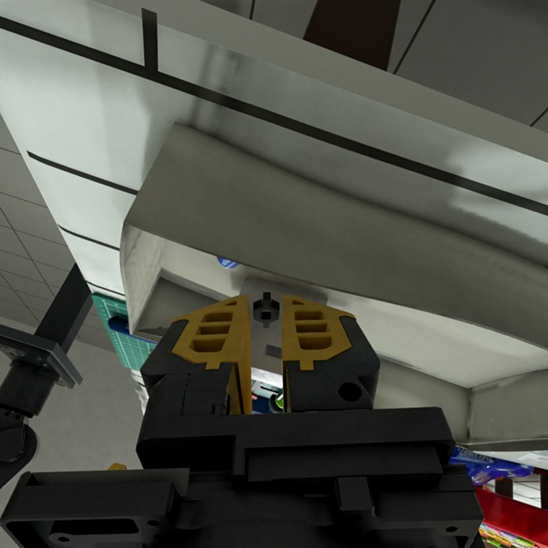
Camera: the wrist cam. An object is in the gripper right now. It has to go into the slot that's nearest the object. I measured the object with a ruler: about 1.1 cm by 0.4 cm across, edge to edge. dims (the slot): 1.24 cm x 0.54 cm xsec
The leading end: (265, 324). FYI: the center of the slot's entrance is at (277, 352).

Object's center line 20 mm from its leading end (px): (266, 300)
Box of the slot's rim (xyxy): [263, 344, 290, 360]
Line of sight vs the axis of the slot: 19°
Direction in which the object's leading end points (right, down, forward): [-0.04, 0.59, 0.81]
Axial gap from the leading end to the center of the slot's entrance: 29.5 mm
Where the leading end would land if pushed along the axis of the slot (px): (264, 347)
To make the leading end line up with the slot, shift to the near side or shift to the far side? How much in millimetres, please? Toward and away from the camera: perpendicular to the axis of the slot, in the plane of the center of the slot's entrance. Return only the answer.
Near side, 2.0 mm
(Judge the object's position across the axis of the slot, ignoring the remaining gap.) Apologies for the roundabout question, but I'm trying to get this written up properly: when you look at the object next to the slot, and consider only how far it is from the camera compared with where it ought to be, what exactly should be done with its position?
Move it closer to the camera
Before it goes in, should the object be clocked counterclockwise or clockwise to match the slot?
clockwise
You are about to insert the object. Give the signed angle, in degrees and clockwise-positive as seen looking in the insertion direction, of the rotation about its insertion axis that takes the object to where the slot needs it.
+16°
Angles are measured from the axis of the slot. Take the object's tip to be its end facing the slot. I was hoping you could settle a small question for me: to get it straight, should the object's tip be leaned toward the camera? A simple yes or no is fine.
No
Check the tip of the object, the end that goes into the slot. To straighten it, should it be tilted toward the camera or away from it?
Away from it
